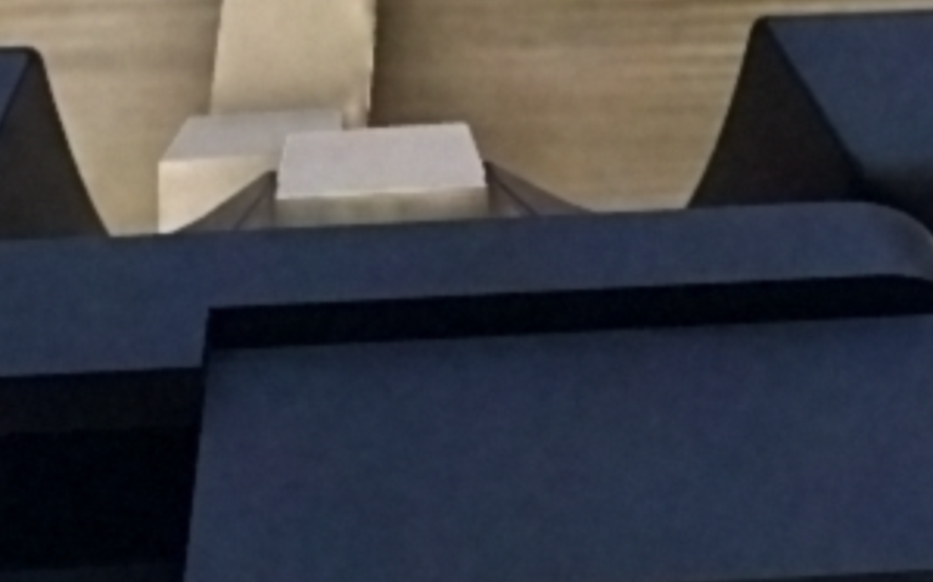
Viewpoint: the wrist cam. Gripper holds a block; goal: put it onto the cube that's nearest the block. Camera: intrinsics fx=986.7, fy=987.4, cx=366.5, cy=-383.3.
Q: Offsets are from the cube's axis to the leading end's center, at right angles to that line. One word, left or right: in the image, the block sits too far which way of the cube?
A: right
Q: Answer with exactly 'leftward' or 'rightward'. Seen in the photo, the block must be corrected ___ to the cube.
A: leftward
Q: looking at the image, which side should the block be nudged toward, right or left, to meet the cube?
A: left
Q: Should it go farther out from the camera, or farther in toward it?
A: Farther out from the camera, 5.5 mm.
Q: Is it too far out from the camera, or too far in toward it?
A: Too far in toward the camera, 5.5 mm.
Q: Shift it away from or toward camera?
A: Away
